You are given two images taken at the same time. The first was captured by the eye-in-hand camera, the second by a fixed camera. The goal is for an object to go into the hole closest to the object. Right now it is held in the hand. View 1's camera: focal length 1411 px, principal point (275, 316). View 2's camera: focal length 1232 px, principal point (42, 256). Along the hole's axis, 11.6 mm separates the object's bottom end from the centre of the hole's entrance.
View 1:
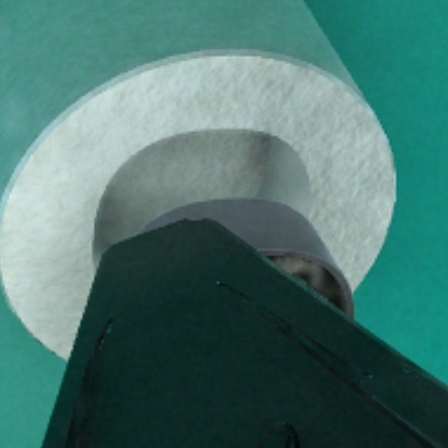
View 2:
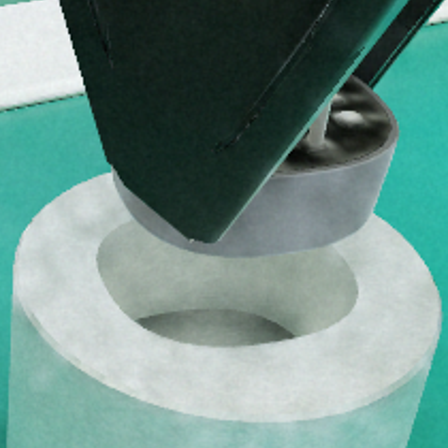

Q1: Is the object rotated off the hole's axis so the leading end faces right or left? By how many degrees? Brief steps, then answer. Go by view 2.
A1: Leading end at (239, 193)
10 mm back along its center line: (254, 109)
If it were straight, that would be at (253, 109)
The difference has a component of 1.1 px right
At about 10.18 px/mm, that's 1.1 / 10.18 = 0.1 mm
Its rear end leans asin(0.1 / 10) = 1° that way, so its leading end points left
=> Left, 1°
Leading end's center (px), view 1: (213, 292)
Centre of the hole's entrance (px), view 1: (203, 233)
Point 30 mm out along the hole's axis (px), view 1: (279, 414)
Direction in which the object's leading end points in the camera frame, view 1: [-0.28, -0.65, 0.71]
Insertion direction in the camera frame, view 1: [-0.29, -0.64, 0.71]
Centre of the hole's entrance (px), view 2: (225, 270)
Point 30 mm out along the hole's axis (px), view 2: (266, 22)
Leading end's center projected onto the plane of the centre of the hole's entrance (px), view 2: (225, 282)
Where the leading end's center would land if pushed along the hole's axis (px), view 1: (186, 227)

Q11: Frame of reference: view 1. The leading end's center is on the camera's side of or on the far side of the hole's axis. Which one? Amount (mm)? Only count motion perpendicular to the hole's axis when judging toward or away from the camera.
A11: Camera's side, 1.7 mm

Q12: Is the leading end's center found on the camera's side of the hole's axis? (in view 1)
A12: Yes
